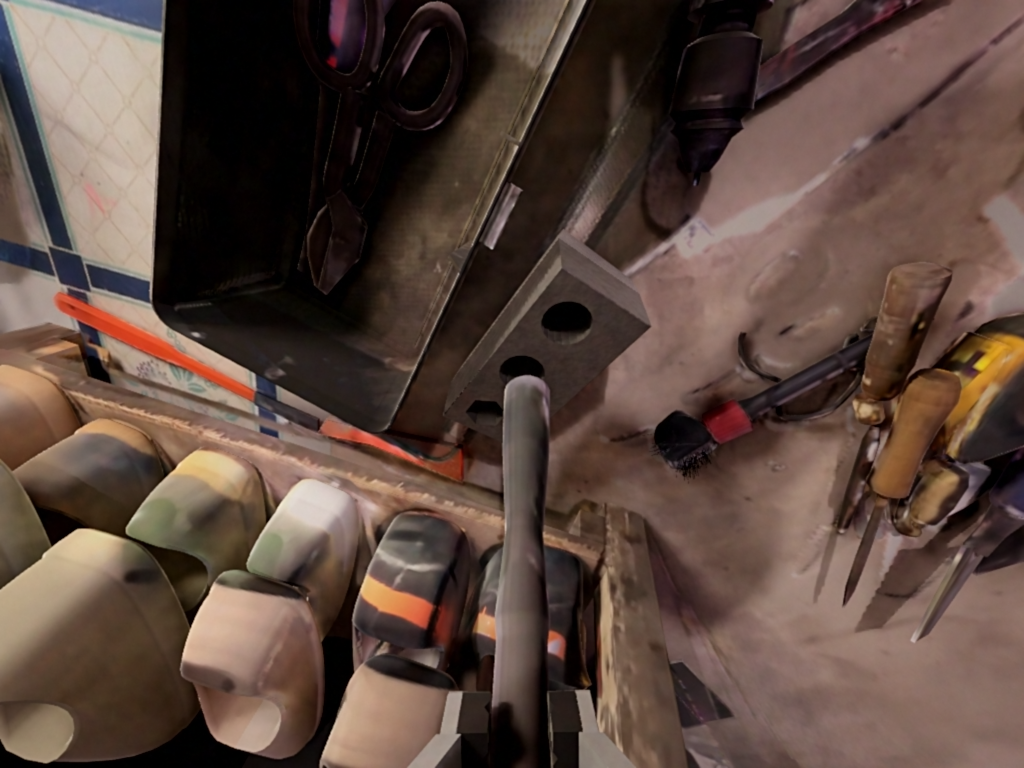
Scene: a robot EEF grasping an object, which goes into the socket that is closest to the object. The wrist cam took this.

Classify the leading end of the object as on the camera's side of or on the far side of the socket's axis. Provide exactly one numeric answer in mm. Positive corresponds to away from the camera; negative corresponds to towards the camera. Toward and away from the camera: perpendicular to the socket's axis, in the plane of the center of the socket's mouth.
-0.2

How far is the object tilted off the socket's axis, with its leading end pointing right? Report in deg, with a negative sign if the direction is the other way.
0

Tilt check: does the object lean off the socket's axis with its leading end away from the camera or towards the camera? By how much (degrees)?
away, 2 degrees

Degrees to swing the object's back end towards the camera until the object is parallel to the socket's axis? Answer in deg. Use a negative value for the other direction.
-2
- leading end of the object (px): (527, 385)
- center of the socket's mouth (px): (521, 373)
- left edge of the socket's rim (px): (498, 372)
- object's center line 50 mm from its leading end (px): (526, 436)
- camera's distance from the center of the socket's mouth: 29.6 cm
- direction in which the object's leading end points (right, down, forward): [0.04, -0.65, 0.76]
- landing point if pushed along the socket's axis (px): (527, 373)
